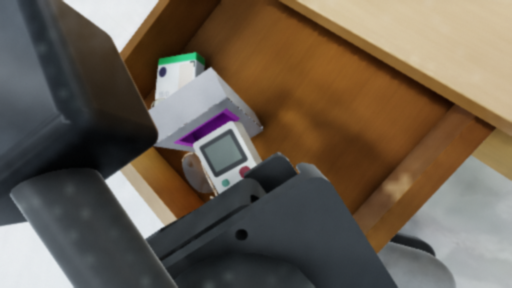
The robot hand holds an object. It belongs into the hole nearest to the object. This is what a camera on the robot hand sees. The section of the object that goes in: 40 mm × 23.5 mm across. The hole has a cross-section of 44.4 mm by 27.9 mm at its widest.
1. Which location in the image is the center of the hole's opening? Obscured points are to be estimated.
(208, 130)
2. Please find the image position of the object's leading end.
(217, 132)
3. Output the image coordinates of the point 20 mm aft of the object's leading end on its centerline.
(228, 152)
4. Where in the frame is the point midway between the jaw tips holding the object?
(245, 188)
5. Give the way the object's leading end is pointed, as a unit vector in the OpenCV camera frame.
[-0.48, -0.88, 0.03]
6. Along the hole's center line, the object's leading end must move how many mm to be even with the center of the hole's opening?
6 mm
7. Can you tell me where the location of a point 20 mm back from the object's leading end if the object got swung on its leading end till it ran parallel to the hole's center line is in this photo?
(227, 152)
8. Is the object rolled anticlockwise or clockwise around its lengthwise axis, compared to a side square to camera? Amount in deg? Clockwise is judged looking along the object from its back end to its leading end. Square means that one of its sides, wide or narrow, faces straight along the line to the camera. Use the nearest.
20° anticlockwise
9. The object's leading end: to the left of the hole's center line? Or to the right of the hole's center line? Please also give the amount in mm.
6 mm right
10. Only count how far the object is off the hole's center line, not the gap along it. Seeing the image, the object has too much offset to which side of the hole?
The right
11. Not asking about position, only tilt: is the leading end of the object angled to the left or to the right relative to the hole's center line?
Left
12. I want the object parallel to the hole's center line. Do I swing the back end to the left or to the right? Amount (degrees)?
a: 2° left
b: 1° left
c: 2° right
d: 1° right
a
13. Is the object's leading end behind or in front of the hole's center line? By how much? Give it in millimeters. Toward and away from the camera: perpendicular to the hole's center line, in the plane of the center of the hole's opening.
2 mm in front
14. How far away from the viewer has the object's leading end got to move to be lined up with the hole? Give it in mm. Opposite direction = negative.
+2
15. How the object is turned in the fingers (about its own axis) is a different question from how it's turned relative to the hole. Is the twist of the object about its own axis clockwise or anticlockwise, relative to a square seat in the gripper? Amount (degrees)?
6° anticlockwise
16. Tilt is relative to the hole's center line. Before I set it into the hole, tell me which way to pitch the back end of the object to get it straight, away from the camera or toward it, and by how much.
Toward the camera by 11°
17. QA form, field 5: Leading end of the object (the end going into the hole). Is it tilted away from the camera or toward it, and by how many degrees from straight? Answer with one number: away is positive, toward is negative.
-11°
